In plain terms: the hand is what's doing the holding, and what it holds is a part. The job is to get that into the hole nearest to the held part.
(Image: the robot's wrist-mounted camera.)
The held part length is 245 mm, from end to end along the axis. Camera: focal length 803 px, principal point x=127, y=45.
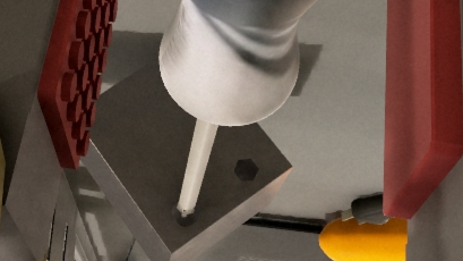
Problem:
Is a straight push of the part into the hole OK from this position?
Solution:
Yes. It's lined up and straight, so slide it straight in.
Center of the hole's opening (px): x=185, y=212
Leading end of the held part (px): x=184, y=212
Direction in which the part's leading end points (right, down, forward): [0.00, 0.44, 0.90]
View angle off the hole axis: 15.0 deg
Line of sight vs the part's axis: 14.9 deg
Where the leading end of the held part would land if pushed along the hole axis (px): x=184, y=212
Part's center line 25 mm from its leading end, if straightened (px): x=189, y=192
